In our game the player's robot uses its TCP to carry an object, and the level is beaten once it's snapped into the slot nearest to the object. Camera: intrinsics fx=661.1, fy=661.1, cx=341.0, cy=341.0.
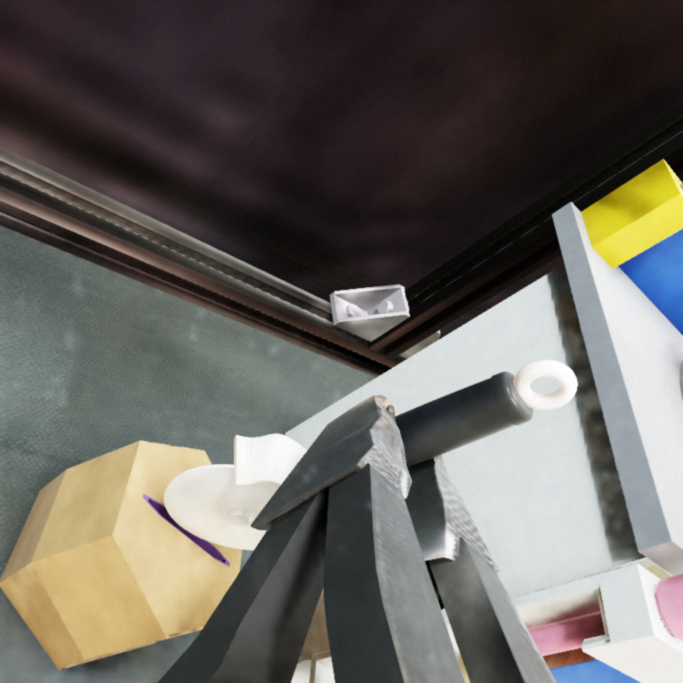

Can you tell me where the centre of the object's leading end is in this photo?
(188, 530)
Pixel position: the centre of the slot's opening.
(189, 532)
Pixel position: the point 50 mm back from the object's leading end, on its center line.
(321, 479)
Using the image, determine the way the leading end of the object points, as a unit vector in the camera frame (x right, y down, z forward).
[-0.79, 0.40, 0.47]
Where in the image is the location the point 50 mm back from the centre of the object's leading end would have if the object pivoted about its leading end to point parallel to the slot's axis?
(340, 481)
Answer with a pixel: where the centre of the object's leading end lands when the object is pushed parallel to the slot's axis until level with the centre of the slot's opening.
(184, 532)
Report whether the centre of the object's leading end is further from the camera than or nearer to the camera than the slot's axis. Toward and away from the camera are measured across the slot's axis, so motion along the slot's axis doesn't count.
nearer
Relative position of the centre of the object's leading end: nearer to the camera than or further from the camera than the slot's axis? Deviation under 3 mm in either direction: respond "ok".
ok
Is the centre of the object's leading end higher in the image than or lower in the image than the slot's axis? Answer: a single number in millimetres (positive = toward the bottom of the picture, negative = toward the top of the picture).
-0.5
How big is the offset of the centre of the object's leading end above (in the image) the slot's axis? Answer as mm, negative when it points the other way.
0.5
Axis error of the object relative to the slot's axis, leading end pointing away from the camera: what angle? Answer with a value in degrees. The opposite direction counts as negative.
10.7
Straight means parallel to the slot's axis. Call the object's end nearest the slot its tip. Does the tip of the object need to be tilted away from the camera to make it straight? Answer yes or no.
no
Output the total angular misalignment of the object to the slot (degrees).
10.9°
